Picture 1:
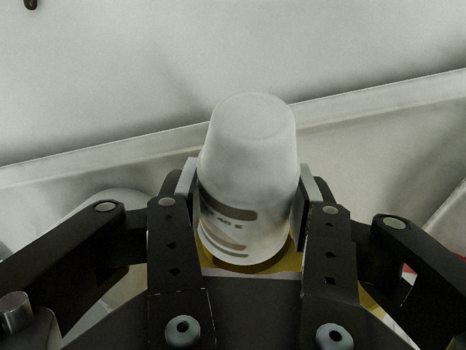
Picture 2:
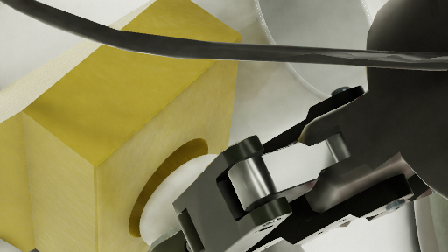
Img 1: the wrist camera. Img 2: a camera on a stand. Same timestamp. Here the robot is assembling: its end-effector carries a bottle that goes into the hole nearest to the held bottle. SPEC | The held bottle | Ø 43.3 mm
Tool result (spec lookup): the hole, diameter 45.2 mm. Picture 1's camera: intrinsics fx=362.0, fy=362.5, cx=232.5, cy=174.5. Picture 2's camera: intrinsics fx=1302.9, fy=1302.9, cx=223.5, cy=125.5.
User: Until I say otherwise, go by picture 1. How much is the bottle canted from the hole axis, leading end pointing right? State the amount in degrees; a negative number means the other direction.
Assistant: -11
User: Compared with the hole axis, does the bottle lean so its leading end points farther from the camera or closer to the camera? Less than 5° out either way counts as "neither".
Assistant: neither
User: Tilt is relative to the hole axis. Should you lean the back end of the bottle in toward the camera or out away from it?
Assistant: away
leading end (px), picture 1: [242, 222]
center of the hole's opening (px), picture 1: [246, 229]
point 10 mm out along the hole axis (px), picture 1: [243, 219]
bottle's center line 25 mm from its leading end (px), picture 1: [245, 192]
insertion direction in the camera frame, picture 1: [0.17, 0.60, 0.78]
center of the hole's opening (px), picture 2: [169, 188]
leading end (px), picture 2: [184, 198]
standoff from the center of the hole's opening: 7 mm
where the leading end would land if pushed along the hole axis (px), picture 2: [170, 187]
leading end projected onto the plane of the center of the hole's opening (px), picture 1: [245, 229]
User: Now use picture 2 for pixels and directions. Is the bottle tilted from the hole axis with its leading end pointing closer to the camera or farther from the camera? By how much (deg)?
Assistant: 9° farther
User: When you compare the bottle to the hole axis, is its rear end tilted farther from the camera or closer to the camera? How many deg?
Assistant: 9° closer
